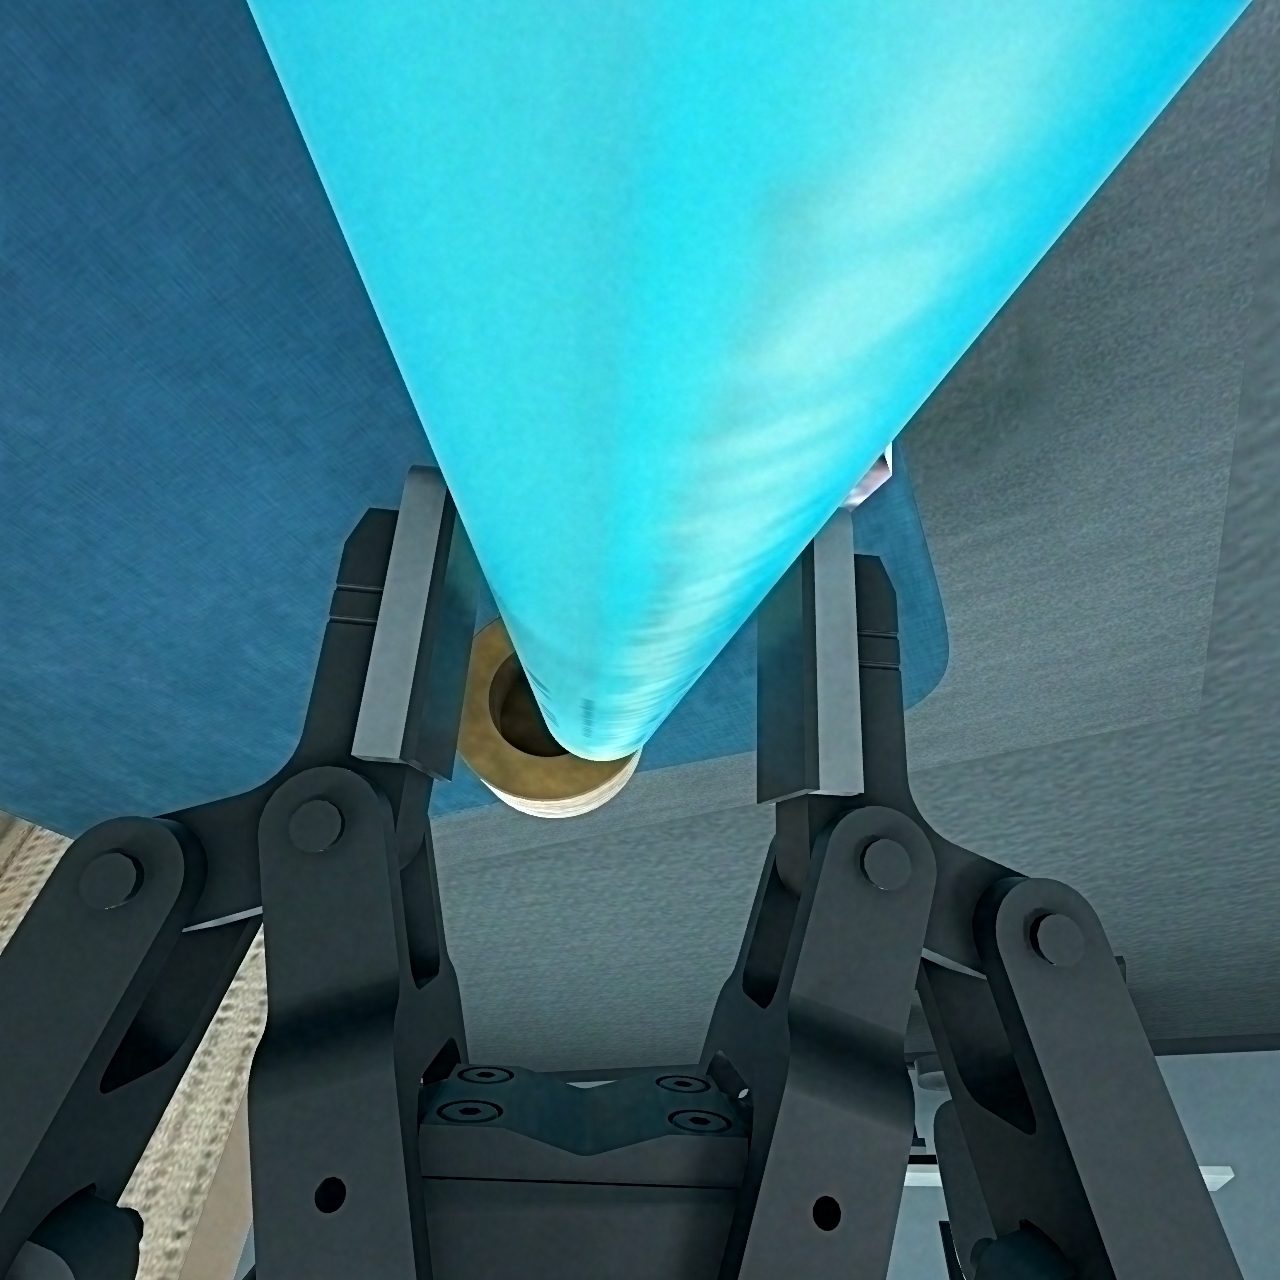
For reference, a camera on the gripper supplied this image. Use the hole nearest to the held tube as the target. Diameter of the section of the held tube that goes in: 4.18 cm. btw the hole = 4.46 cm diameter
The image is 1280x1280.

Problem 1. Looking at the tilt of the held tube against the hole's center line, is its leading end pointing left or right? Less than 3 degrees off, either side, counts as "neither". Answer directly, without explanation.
neither
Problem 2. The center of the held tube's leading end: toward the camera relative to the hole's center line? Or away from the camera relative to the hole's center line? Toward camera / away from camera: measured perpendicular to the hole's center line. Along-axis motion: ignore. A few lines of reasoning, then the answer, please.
Leading end at (602, 701), hole at (549, 696)
Gap along the axis ≈ 11.3 mm
Pushed straight in, it lands at (602, 709)
Its miss has a component of 20.1 px toward the camera
Scale that way ≈ 2.63 px/mm
Offset = 20.1 / 2.63 = 7.6 mm
Final answer: toward
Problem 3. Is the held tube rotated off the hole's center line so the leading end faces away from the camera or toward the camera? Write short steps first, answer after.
If it were straight, the held tube would be seen about 16° from end-on
It's seen about 9° from end-on
Its back end leans 16 - 9 = 7° toward the camera, so its leading end points away from the camera
Final answer: away
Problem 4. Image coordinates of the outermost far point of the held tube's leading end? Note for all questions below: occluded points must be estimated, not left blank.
(594, 644)
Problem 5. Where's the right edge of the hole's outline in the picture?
(609, 688)
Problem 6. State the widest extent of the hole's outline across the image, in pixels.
122 px
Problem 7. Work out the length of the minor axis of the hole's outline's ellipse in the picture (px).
116 px
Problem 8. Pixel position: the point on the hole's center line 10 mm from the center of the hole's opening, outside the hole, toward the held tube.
(547, 688)
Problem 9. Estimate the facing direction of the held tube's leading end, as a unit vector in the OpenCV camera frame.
[-0.08, 0.25, 0.97]
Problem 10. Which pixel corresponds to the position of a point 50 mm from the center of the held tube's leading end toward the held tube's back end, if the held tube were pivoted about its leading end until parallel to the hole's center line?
(602, 654)
